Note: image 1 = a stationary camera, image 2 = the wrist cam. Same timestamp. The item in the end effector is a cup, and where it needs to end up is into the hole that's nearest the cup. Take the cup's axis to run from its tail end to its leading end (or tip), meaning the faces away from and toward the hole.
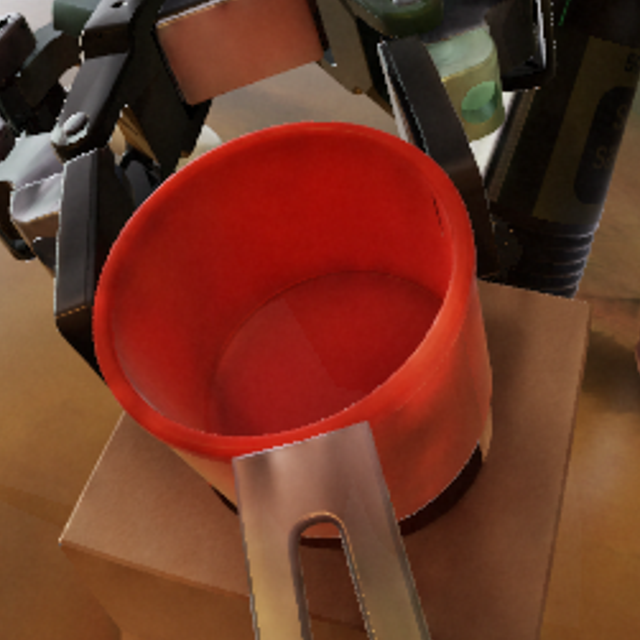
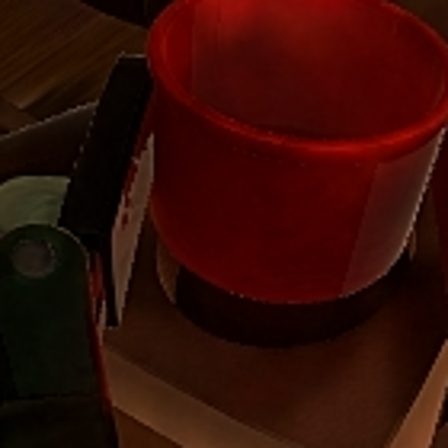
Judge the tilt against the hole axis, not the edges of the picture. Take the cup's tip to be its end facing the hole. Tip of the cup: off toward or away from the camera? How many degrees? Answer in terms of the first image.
Away, 8.1°
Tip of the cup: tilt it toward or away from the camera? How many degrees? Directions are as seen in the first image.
Toward, 8.1°
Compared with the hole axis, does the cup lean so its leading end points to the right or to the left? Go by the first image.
right
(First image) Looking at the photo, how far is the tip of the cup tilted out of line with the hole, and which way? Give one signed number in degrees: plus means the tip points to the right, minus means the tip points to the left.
12.5°
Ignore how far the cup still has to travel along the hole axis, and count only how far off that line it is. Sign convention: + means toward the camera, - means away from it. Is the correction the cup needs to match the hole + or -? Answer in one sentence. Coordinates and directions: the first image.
The correction is -.
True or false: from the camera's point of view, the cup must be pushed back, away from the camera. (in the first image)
True
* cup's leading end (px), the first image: [340, 393]
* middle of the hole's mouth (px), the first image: [341, 413]
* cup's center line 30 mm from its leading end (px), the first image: [283, 289]
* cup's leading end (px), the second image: [280, 205]
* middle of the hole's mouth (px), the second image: [283, 236]
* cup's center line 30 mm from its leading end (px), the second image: [301, 75]
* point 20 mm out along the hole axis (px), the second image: [270, 167]
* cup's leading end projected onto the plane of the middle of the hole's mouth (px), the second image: [285, 230]
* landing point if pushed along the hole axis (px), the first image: [342, 420]
